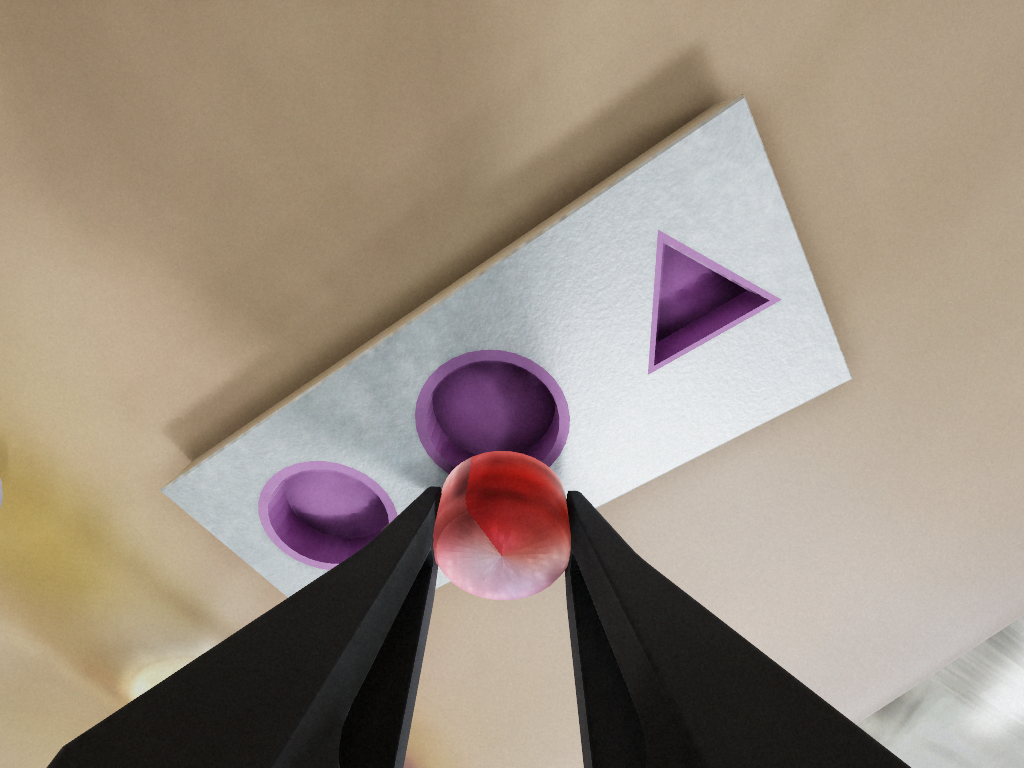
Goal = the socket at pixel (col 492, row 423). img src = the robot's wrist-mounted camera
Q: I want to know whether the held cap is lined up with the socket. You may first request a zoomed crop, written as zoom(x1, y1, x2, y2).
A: zoom(370, 290, 750, 670)
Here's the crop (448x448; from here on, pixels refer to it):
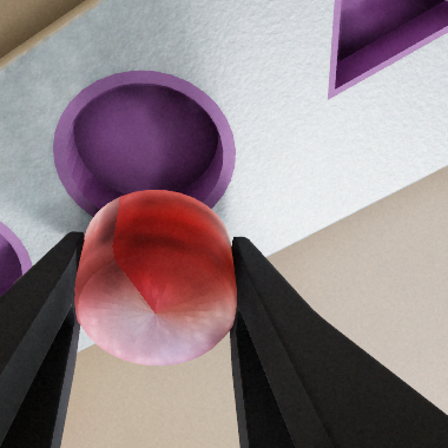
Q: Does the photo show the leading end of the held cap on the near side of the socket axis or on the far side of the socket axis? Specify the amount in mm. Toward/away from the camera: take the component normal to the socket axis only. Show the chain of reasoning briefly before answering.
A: Leading end at x=157, y=250, socket at x=144, y=157
Gap along the axis ≈ 4.8 mm
Pushed straight in, it lands at x=158, y=237
Its miss has a component of 79.5 px to the far side
Scale that way ≈ 3.89 px/mm
Offset = 79.5 / 3.89 = 20.4 mm
Answer: far side, 20.4 mm
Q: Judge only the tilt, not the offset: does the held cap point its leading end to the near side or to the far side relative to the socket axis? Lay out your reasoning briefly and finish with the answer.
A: If it were straight, the held cap would be seen about 39° from end-on
It's seen about 42° from end-on
Its back end leans 42 - 39 = 3° to the far side, so its leading end points to the near side
Answer: near side
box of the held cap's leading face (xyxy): [84, 189, 231, 304]
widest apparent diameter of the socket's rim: 158 px
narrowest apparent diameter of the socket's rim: 139 px
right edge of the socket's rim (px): x=224, y=160
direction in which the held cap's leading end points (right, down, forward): [0.00, -0.46, 0.89]
